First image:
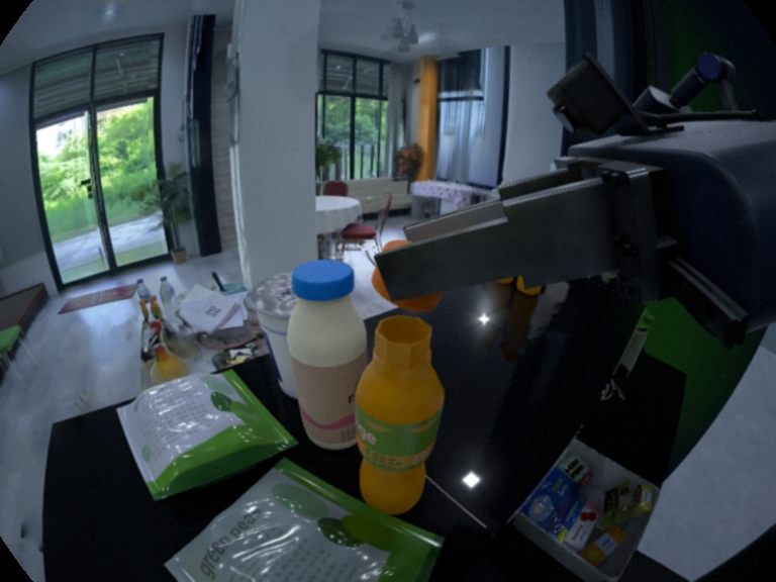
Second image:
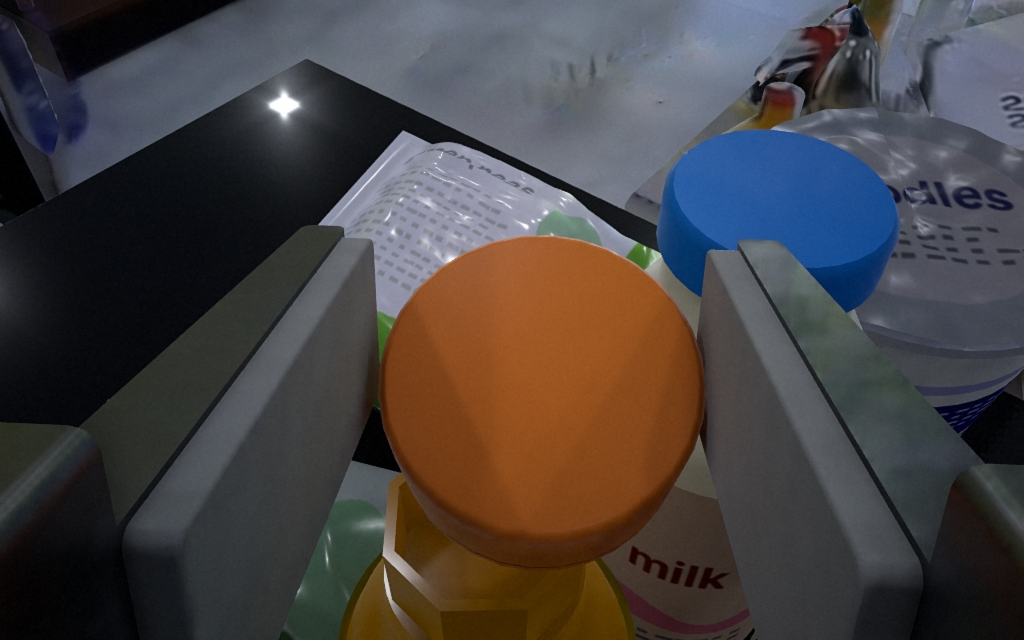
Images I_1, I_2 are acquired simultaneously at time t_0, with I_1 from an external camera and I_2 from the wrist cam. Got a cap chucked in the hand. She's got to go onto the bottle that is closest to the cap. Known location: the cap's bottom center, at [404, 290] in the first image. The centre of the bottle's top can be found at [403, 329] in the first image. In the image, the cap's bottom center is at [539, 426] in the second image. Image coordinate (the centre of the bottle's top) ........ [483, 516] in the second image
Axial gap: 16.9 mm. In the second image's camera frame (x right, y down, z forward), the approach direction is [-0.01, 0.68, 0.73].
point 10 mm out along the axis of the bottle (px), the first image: [405, 310]
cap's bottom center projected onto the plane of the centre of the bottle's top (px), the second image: [534, 503]
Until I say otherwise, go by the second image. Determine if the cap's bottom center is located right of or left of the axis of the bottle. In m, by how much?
right, 0.007 m
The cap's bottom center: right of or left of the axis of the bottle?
right
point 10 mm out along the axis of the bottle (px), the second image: [482, 473]
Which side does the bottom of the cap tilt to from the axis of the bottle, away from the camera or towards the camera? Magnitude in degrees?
away, 19.0°
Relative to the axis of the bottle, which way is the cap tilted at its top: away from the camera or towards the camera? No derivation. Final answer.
towards
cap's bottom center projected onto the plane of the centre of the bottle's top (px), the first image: [402, 321]
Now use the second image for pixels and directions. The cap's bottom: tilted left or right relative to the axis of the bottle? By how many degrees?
right, 1.2°
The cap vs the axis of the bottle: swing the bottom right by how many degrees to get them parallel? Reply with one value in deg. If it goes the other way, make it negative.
-1.2
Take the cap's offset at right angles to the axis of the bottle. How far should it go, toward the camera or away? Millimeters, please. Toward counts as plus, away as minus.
+2 mm
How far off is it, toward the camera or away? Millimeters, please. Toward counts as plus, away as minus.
-2 mm
